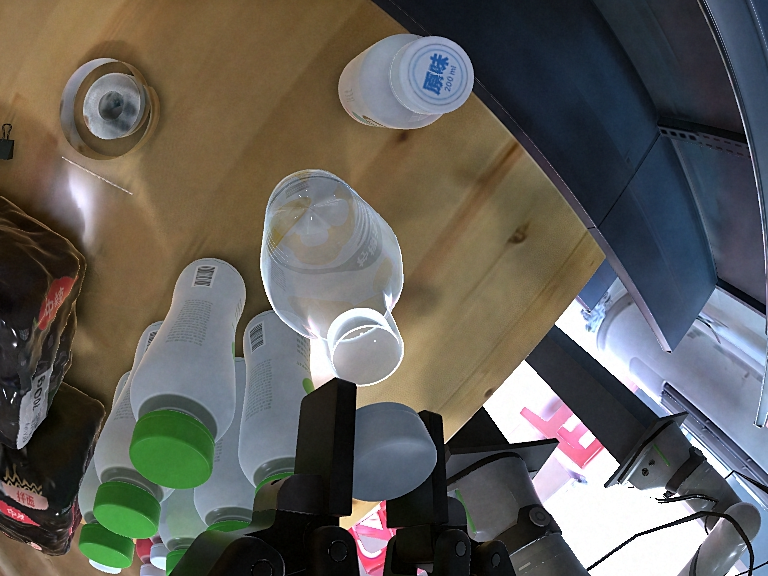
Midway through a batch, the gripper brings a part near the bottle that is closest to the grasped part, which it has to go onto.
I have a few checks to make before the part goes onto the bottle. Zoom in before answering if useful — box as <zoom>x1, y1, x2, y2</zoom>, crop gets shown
<zoom>230, 260, 460, 490</zoom>
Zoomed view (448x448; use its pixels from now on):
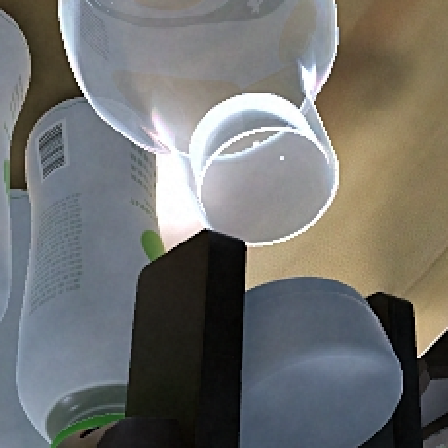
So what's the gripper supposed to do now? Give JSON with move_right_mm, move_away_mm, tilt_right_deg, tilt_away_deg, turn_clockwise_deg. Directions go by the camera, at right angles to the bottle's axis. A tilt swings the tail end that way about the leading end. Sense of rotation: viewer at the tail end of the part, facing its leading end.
{"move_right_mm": 6.3, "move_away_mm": -18.4, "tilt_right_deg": -2, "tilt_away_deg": 2, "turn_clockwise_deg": 0}
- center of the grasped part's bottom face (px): x=284, y=346
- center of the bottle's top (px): x=266, y=187
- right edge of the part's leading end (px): x=371, y=311
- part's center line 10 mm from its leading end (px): x=302, y=392
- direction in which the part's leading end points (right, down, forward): [-0.29, -0.39, 0.87]
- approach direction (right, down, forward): [-0.27, -0.43, 0.86]
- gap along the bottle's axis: 16.9 mm
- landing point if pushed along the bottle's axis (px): x=259, y=276
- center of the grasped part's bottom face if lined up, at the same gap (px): x=294, y=255
